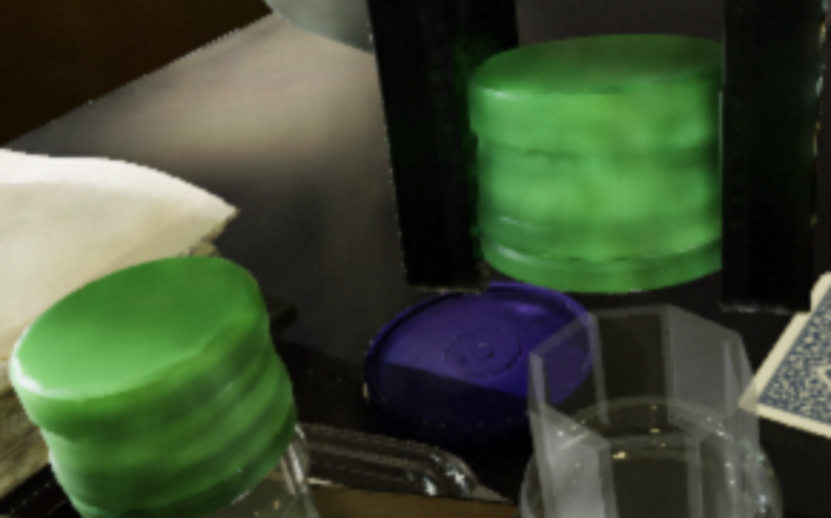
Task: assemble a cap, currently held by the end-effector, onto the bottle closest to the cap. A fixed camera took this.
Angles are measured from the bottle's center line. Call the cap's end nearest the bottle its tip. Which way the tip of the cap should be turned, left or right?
It should be turned to the right.

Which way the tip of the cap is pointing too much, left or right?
It points too much to the left.

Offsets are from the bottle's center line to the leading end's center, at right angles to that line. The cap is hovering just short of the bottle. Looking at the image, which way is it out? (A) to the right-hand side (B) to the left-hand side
B

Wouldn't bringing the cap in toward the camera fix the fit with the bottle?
Yes

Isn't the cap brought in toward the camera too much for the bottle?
No

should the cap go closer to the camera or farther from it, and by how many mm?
closer to the camera, 13.1 mm

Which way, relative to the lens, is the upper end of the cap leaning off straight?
Away from the lens

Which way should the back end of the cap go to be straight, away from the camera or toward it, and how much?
Toward the camera, 9 degrees.
